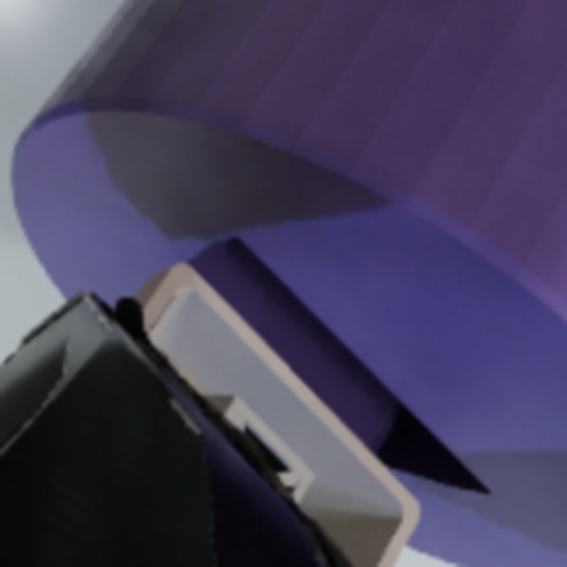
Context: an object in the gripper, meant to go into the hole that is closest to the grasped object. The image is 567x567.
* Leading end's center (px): (263,387)
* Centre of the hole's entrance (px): (320,370)
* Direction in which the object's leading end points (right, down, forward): [0.53, -0.70, 0.48]
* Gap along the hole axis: 2.4 mm
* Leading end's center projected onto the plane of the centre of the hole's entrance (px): (282,357)
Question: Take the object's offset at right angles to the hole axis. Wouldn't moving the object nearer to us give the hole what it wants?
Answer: Yes
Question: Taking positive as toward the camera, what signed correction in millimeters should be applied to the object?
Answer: +1.6 mm
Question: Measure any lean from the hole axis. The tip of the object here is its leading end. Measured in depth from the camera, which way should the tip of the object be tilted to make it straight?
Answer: Toward the camera
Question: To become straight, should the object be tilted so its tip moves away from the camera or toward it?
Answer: It should be tilted so its tip moves toward the camera.
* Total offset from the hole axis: 2.9 mm
